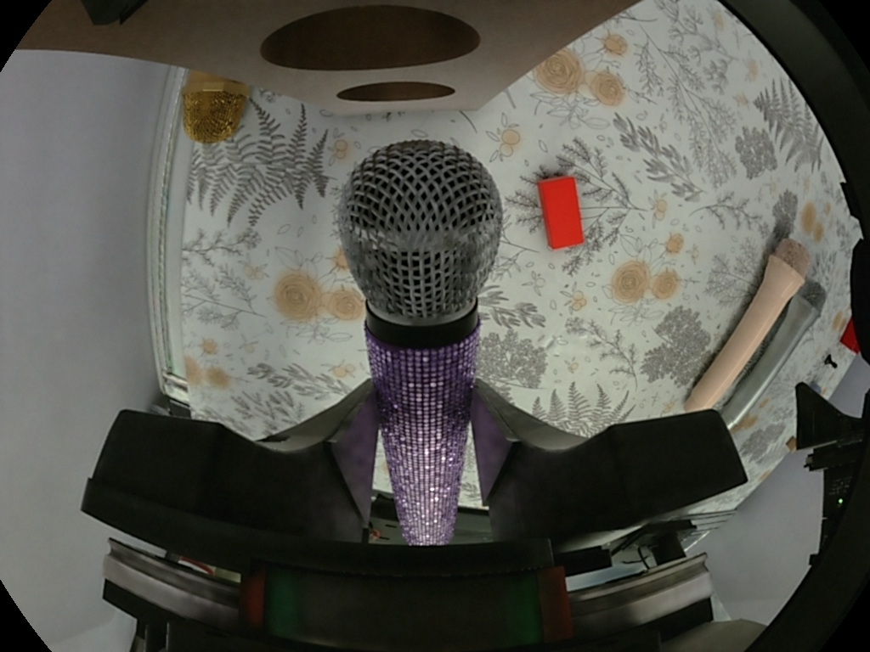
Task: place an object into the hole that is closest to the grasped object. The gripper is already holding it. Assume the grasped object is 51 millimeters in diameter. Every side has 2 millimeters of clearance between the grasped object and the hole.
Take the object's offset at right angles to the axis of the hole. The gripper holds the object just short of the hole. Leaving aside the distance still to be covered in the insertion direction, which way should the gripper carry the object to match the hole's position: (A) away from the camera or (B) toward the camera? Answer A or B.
B

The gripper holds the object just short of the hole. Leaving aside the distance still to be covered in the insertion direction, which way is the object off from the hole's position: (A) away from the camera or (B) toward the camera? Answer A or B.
A

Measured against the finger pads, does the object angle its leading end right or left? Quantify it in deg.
Right, 1°

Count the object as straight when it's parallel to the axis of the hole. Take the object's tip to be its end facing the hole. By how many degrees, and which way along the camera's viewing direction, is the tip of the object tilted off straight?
4° toward the camera

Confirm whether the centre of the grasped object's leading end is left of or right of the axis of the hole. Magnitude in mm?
Right, 13.0 mm

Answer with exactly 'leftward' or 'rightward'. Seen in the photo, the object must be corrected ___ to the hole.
leftward

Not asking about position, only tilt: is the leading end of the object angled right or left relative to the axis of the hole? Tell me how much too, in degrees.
0°

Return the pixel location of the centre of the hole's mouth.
[370, 46]

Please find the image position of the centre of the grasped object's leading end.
[419, 139]

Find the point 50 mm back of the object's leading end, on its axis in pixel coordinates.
[421, 289]

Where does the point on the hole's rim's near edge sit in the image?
[359, 5]

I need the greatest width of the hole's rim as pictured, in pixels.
220 px

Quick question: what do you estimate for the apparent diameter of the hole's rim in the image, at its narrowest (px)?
64 px

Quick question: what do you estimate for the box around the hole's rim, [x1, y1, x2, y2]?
[260, 5, 479, 70]

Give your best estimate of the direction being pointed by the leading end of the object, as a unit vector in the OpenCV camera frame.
[0.00, -0.84, -0.54]

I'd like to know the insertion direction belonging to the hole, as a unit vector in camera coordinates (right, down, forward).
[-0.01, -0.88, -0.48]

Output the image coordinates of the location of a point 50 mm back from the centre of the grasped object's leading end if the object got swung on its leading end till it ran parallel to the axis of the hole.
[423, 294]

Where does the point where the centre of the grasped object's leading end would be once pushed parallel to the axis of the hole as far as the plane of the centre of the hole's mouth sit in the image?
[418, 56]
